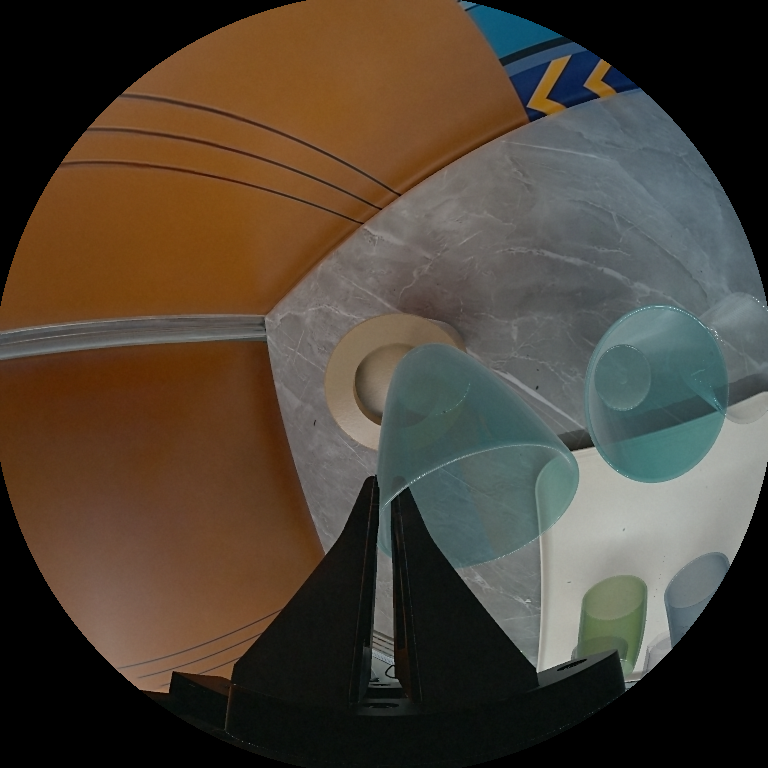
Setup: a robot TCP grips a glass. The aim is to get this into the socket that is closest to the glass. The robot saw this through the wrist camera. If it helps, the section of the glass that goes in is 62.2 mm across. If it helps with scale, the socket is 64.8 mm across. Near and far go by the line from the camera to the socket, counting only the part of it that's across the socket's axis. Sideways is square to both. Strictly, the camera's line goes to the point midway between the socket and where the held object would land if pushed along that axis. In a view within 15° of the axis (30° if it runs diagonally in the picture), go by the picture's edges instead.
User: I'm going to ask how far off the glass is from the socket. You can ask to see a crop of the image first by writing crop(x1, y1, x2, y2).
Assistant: crop(280, 250, 590, 560)
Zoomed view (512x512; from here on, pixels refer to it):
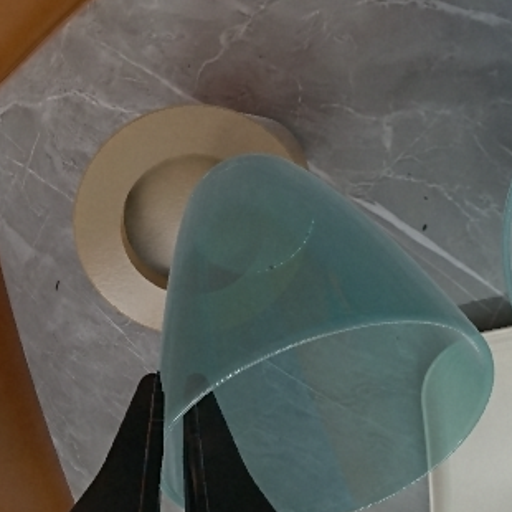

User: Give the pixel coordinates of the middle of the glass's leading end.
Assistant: (252, 215)

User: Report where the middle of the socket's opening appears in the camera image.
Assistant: (194, 227)

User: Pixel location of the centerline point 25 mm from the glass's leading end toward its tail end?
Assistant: (263, 246)

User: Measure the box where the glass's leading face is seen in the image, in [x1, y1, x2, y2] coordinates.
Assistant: [185, 152, 316, 271]

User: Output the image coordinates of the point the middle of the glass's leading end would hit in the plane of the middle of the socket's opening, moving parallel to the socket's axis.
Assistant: (247, 210)

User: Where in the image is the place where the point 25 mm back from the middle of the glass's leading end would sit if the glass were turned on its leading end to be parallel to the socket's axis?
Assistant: (265, 231)

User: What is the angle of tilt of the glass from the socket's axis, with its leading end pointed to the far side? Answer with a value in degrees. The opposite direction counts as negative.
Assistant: -12

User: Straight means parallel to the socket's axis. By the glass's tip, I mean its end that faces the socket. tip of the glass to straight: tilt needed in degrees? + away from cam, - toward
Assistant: +12°

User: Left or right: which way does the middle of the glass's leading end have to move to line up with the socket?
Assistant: left

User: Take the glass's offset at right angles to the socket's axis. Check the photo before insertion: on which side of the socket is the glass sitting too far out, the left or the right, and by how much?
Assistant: The right, 24 mm
